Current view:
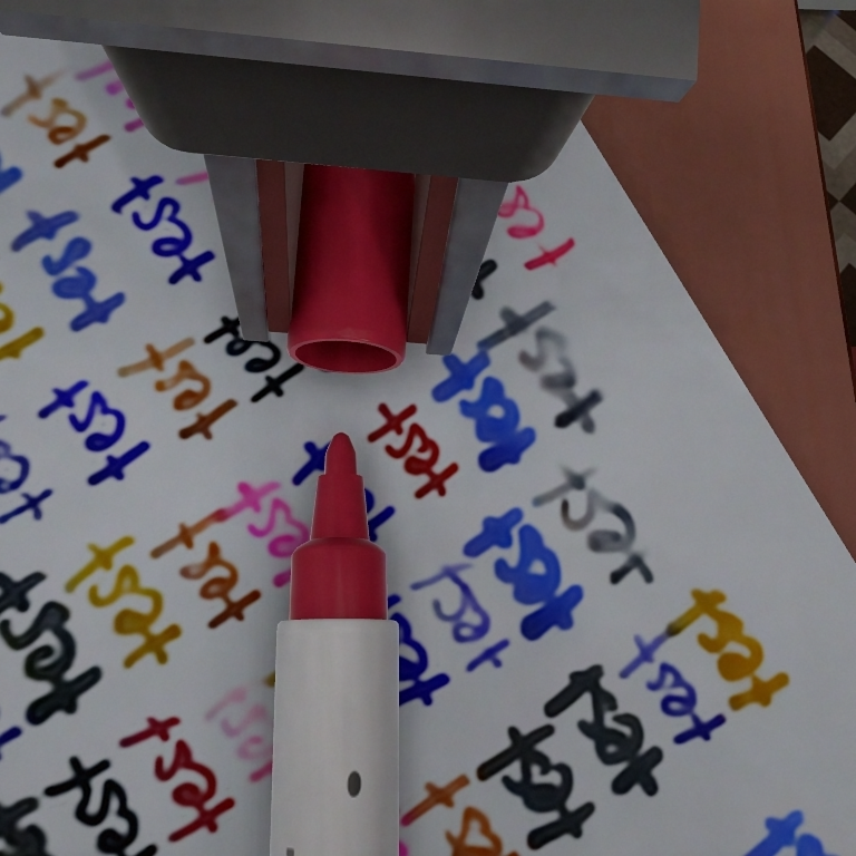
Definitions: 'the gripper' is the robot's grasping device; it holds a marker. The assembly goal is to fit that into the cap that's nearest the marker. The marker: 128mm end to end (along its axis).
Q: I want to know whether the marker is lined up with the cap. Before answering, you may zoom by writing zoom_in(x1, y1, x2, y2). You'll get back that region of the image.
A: zoom_in(160, 290, 540, 670)
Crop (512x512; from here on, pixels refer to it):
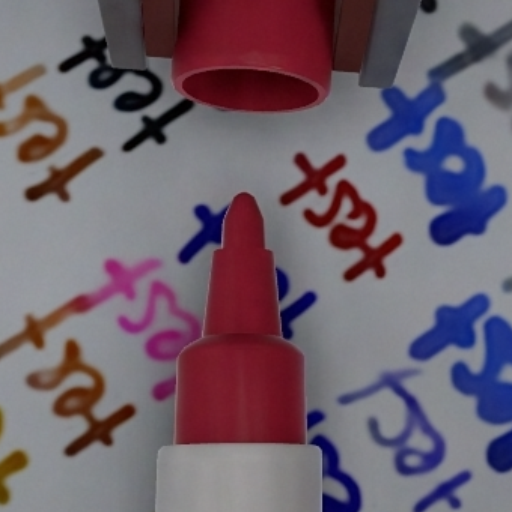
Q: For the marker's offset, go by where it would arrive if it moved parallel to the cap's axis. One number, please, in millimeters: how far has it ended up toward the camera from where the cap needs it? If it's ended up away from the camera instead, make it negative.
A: -7.6 mm
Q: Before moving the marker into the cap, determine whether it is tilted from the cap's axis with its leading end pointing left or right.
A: Left
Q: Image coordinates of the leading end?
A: [244, 190]
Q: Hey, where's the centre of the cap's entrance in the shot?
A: [250, 90]
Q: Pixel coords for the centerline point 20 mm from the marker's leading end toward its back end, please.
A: [241, 379]
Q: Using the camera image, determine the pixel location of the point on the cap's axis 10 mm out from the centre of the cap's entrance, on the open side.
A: [243, 185]
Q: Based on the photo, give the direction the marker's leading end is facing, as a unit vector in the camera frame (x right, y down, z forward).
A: [-0.01, -0.97, 0.24]
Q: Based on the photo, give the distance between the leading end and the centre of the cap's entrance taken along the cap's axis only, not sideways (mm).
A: 8.7
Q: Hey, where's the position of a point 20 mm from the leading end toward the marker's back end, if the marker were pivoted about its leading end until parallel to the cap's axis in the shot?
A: [231, 379]
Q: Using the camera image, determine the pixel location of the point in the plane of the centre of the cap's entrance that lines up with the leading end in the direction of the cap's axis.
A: [249, 112]
